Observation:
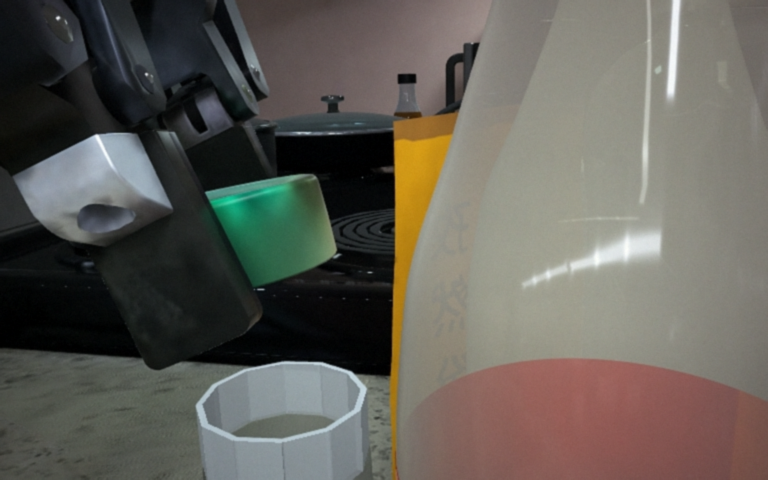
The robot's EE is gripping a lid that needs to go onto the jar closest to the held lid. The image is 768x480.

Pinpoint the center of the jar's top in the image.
(282, 396)
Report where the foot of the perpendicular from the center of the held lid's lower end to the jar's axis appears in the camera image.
(273, 277)
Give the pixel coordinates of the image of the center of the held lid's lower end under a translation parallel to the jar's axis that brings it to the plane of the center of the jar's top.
(250, 390)
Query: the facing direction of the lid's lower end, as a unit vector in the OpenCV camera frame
[0.22, 0.96, 0.16]
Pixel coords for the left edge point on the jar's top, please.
(196, 407)
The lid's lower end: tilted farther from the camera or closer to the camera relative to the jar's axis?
Closer
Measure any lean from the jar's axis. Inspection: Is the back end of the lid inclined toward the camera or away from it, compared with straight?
The back end is inclined 6° away from the camera.
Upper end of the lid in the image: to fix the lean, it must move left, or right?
right
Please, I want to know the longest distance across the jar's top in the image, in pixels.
171 px
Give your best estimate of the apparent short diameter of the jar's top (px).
79 px
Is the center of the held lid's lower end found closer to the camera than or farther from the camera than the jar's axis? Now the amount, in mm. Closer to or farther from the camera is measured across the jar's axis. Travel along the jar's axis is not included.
Farther, 4.7 mm
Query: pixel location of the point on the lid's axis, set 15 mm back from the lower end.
(222, 205)
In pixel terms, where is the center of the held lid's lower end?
(240, 273)
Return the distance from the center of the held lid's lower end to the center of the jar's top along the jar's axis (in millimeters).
27.2 mm
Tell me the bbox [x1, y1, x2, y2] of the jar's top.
[195, 361, 366, 442]
